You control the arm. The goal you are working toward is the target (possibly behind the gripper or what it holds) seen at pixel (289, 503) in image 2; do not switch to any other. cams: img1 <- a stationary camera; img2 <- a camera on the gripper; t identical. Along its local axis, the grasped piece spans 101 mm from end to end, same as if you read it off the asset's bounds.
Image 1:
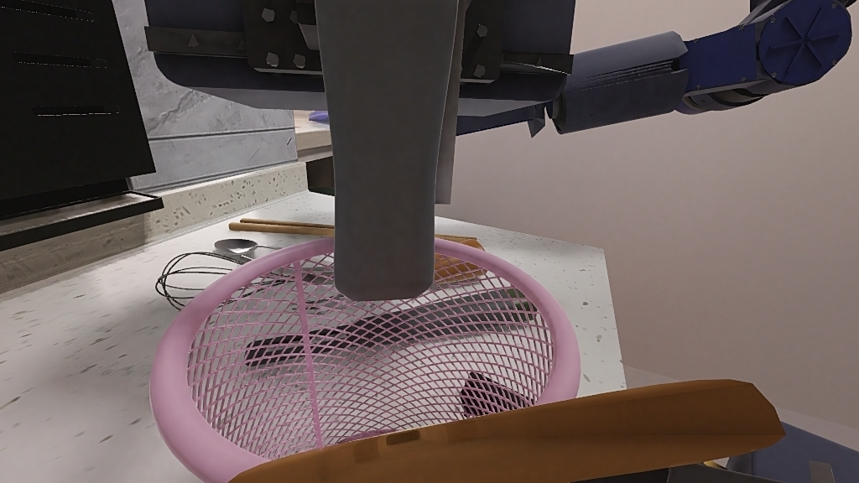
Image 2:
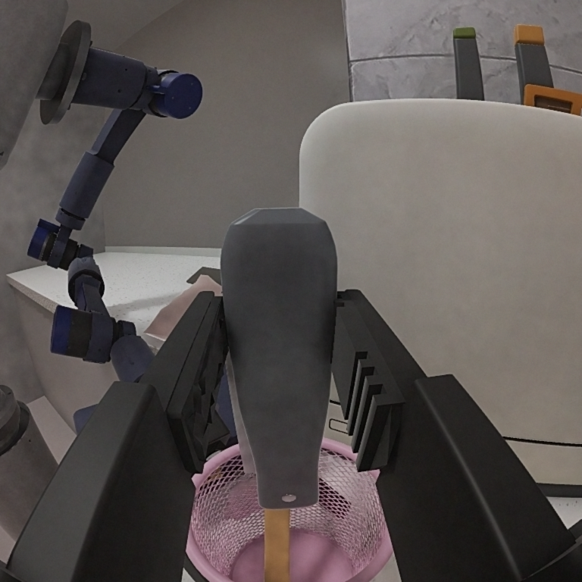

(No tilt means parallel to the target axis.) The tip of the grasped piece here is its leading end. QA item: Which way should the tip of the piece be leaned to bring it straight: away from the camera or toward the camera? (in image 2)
The tip should be leaned 3° toward the camera.

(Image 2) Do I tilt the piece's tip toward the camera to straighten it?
Yes.

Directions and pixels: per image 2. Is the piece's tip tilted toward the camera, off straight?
No.
